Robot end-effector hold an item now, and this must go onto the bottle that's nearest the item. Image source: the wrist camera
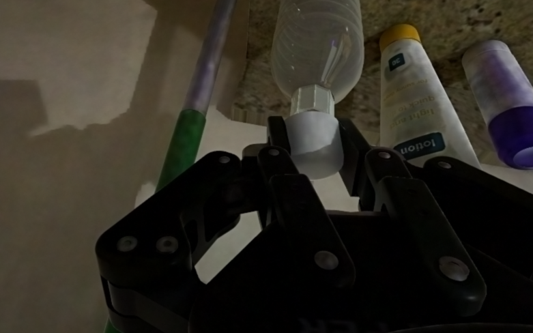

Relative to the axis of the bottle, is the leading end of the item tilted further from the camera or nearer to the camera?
nearer

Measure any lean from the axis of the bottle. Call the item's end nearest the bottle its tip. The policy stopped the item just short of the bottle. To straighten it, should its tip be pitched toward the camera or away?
Its tip should be pitched away from the camera.

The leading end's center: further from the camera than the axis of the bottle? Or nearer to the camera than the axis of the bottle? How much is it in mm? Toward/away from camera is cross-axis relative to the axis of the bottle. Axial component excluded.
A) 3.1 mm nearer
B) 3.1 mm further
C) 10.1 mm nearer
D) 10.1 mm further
C

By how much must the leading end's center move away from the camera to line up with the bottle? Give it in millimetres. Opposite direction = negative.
10.1

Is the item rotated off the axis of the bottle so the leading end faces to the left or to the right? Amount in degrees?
8° left

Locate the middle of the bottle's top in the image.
(311, 122)

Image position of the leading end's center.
(308, 128)

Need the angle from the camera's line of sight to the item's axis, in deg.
56

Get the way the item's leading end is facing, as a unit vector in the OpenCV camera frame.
[0.04, -0.82, 0.58]

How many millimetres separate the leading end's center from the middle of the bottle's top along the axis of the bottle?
13.7 mm

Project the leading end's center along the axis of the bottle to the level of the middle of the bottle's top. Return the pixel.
(310, 108)
